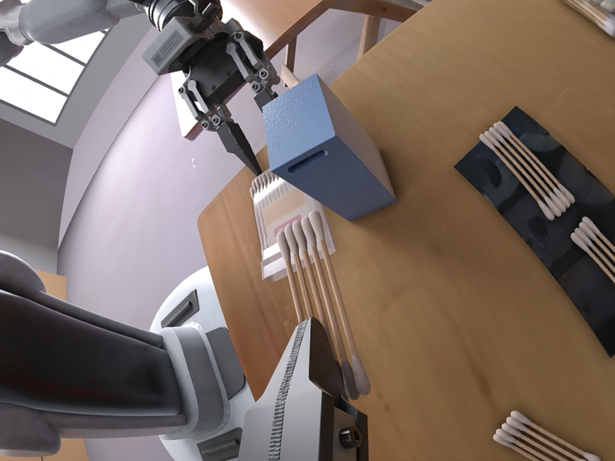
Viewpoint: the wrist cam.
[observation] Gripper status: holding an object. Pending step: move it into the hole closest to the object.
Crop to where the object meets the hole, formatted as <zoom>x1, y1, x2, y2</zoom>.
<zoom>120, 100, 470, 450</zoom>
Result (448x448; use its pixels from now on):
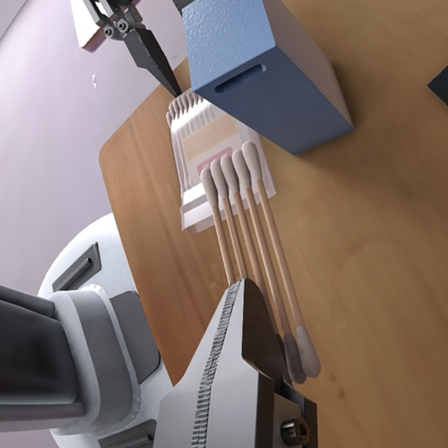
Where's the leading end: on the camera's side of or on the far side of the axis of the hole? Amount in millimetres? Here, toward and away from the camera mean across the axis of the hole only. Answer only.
6.8 mm to the camera's side
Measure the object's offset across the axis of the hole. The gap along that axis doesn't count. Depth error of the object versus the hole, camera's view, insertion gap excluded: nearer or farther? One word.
nearer
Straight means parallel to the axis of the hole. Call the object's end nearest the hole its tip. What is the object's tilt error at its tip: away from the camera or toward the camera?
The tip is off by 5° away from the camera.
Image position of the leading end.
(227, 154)
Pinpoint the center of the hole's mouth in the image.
(240, 79)
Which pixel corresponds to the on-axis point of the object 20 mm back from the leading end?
(242, 212)
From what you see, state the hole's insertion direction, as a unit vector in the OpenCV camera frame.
[-0.17, -0.90, 0.41]
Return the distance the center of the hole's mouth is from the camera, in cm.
14.6 cm
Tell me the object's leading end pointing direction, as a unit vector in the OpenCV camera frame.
[-0.23, -0.84, 0.48]
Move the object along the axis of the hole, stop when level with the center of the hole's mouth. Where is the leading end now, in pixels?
(213, 73)
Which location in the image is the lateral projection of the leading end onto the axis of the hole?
(256, 158)
